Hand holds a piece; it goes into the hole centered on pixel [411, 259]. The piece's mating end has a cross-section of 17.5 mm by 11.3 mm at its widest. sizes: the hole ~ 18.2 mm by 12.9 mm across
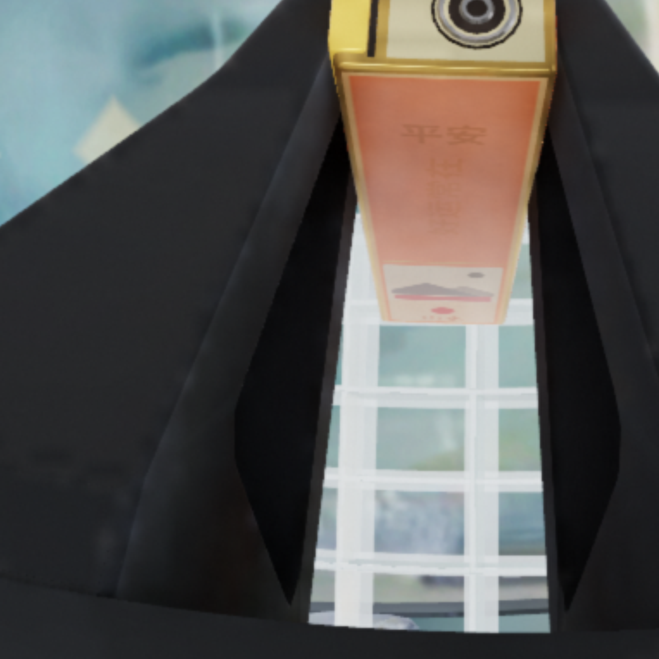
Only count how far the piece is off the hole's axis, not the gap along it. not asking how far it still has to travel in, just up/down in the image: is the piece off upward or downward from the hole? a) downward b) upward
a

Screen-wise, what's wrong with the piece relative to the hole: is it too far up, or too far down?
It's too far down on the screen.

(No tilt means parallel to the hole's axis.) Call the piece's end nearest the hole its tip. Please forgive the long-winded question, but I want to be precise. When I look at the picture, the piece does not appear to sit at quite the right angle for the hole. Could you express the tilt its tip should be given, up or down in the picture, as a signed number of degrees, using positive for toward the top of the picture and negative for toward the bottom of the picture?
+6°

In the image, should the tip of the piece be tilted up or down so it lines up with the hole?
up

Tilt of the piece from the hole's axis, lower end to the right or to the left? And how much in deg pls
Left, 7 degrees
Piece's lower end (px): (443, 287)
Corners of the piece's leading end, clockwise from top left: (383, 248), (505, 252), (505, 326), (380, 322)
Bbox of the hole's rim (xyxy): [351, 218, 470, 299]
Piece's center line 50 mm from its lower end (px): (444, 157)

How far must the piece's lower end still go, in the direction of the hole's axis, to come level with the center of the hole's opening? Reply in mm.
Unclear from nearly end-on: probably 0 to 19 mm. A side view would settle it.
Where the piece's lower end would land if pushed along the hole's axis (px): (453, 300)
